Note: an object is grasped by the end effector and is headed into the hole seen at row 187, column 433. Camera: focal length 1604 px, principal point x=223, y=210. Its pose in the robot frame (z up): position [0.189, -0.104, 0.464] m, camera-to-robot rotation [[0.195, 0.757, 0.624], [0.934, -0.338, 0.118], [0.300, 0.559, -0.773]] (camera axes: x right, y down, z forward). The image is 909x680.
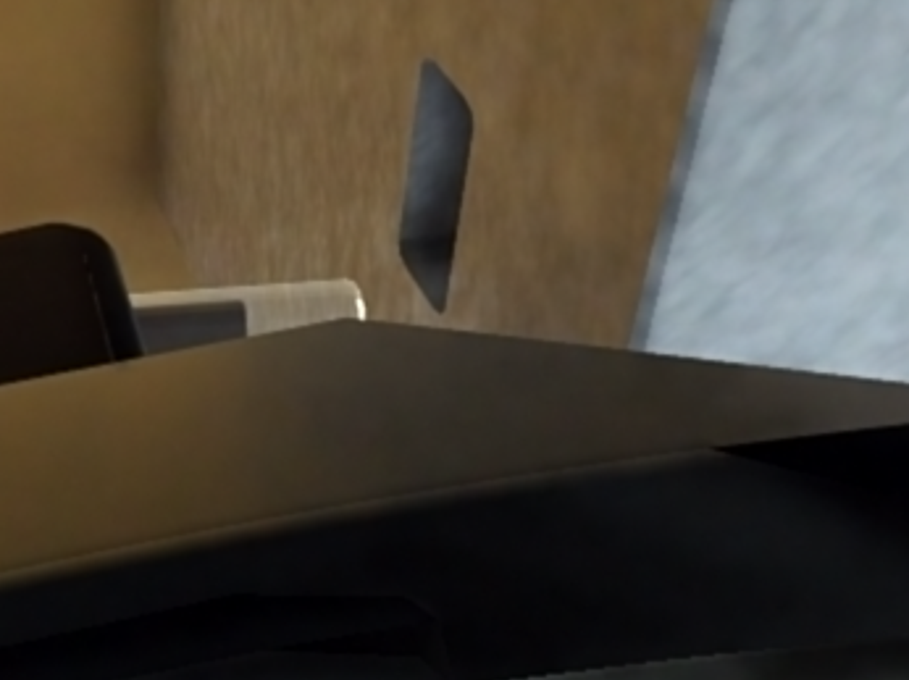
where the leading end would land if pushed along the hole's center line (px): x=423, y=362
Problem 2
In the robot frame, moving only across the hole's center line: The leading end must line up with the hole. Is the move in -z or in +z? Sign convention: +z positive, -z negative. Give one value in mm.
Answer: -2.0
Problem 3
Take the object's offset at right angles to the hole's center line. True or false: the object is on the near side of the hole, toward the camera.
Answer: False
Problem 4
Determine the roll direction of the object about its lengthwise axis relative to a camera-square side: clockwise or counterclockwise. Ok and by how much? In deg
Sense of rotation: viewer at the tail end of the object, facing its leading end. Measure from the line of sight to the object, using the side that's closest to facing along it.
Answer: 26 degrees clockwise
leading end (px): x=364, y=372
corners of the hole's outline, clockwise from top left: x=423, y=48, x=476, y=111, x=443, y=323, x=396, y=253
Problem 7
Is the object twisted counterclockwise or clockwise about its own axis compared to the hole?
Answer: counterclockwise
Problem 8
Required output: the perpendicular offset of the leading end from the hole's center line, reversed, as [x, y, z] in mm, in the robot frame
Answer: [-11.4, 3.0, -2.0]
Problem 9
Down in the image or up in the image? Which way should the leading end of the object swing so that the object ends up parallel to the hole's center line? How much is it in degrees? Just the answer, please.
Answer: 5 degrees up
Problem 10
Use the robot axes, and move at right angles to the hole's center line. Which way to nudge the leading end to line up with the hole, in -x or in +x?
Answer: -x
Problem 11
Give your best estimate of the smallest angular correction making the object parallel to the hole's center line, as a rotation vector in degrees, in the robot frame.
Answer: [-15, 4, -6]
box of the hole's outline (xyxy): [396, 48, 476, 323]
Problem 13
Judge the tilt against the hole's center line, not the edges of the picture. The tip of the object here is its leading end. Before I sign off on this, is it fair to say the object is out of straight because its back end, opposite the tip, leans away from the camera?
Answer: Yes
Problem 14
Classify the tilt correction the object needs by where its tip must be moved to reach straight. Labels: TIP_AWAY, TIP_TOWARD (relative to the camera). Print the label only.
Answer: TIP_AWAY
